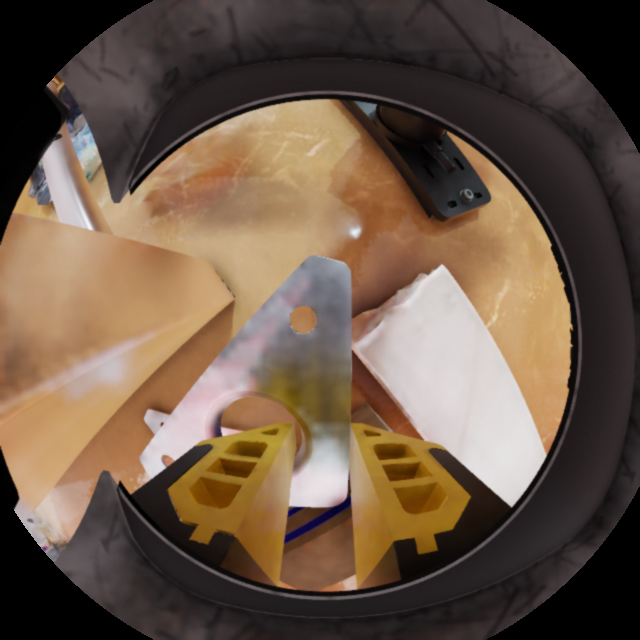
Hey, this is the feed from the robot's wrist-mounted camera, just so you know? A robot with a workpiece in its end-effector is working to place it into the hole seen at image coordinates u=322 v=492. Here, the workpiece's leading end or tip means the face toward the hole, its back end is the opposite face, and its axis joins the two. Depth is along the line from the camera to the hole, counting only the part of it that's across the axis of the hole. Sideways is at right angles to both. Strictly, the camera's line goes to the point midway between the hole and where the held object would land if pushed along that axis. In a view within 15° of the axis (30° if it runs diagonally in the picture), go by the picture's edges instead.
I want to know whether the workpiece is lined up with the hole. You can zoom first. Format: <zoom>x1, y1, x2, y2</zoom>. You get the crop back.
<zoom>150, 270, 510, 630</zoom>
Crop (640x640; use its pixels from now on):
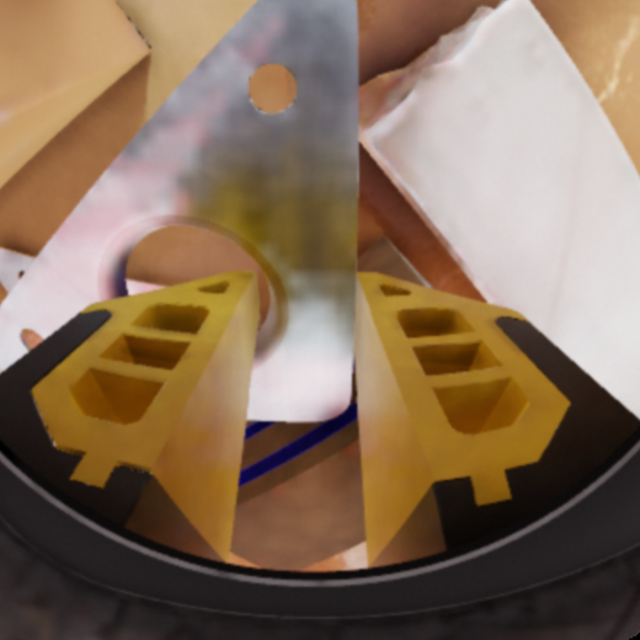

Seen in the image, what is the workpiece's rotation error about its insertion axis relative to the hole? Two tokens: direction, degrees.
clockwise 8

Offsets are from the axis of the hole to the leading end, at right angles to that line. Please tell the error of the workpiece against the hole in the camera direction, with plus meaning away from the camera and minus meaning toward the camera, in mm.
-24.8 mm

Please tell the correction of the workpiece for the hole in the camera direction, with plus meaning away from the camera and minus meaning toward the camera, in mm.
+24.8 mm

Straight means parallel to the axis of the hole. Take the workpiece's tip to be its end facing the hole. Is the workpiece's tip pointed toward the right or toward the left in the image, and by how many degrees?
Toward the right, 6°

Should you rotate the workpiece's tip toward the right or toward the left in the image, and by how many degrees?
Toward the left, 6°

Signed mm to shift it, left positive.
1.9 mm

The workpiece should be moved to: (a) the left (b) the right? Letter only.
a

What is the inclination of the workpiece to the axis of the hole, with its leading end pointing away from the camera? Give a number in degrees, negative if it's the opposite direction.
1

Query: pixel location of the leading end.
(339, 413)

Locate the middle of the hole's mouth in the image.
(306, 395)

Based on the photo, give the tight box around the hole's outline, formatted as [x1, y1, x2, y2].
[240, 338, 381, 443]

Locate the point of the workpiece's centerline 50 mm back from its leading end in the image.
(180, 297)

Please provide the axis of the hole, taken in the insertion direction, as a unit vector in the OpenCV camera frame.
[0.66, 0.75, -0.03]

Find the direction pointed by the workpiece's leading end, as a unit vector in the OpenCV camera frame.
[0.72, 0.70, 0.04]

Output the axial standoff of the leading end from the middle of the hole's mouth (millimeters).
2.6 mm

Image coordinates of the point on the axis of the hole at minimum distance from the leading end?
(301, 390)

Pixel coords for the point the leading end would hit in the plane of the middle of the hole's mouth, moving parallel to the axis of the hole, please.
(345, 418)

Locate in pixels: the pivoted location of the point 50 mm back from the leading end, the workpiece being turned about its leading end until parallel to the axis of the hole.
(195, 282)
